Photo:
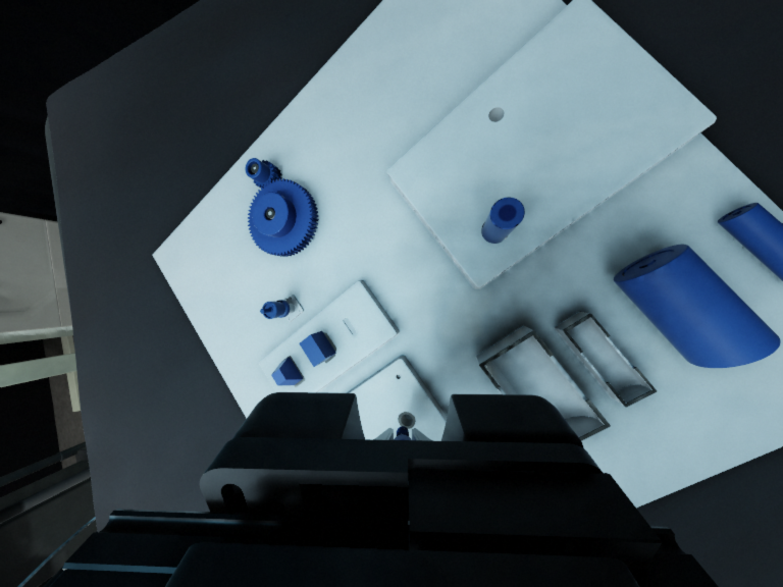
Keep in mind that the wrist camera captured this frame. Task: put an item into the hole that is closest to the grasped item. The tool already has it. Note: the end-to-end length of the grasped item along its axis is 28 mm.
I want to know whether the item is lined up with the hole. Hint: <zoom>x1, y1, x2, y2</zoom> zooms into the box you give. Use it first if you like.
<zoom>350, 380, 460, 490</zoom>
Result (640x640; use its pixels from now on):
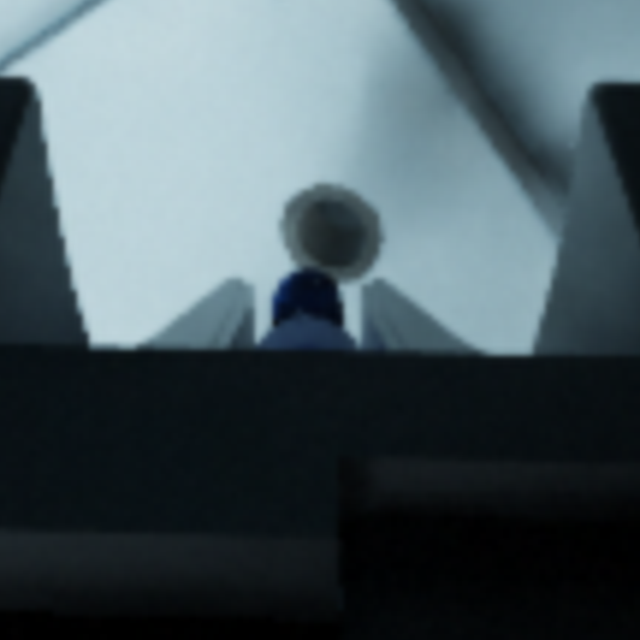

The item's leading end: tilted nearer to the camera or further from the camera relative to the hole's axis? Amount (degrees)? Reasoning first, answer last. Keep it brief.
Leading end at (307, 304)
10 mm back along its center line: (306, 340)
If it were straight, that would be at (288, 357)
The difference has a component of 21.3 px nearer to the camera
At about 8.68 px/mm, that's 21.3 / 8.68 = 2.5 mm
Its tail end leans asin(2.5 / 10) = 14° that way, so its leading end points further from the camera
Answer: further, 14°

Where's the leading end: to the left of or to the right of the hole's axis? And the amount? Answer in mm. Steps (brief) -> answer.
Leading end at (307, 304), hole at (331, 234)
Gap along the axis ≈ 15.1 mm
Pushed straight in, it lands at (331, 236)
Its miss has a component of 1.3 px to the right
Scale that way ≈ 8.23 px/mm
Offset = 1.3 / 8.23 = 0.2 mm
Answer: right, 0.2 mm
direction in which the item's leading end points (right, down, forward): [0.05, 0.17, 0.98]
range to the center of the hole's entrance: 20.1 cm
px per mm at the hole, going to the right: 8.2
